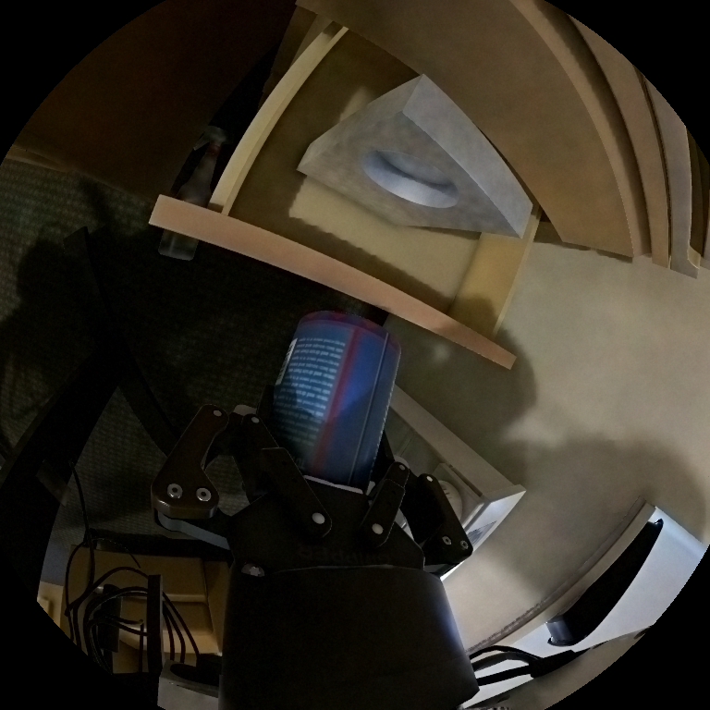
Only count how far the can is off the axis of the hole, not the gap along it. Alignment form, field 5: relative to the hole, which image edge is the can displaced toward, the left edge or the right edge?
Right edge
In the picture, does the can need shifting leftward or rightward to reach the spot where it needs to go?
It needs shifting leftward.
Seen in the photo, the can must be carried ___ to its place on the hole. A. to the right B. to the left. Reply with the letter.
B
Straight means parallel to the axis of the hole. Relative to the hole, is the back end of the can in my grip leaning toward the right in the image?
Yes
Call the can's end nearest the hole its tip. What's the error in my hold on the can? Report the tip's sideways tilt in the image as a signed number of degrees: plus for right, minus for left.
-5°
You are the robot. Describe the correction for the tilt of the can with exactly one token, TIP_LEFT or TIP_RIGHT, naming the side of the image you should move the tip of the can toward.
TIP_RIGHT
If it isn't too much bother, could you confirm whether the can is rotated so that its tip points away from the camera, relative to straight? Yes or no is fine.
Yes
